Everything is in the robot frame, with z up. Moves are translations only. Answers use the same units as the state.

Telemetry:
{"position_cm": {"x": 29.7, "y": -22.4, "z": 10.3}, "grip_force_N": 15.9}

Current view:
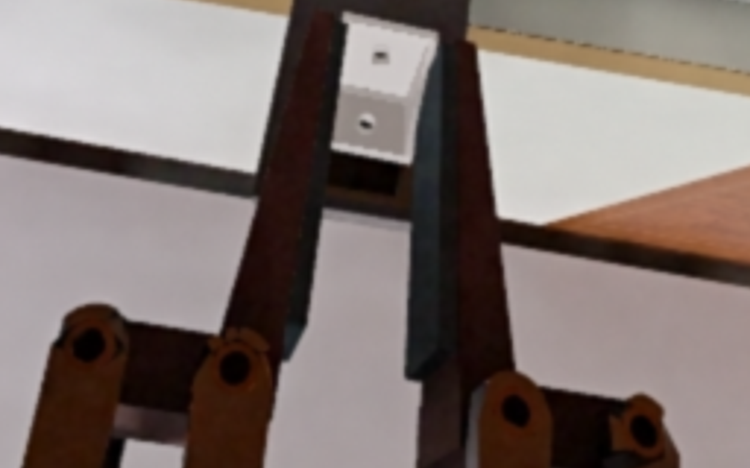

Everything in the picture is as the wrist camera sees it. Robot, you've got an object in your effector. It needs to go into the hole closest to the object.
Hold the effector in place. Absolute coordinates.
{"x": 29.7, "y": -22.4, "z": 10.3}
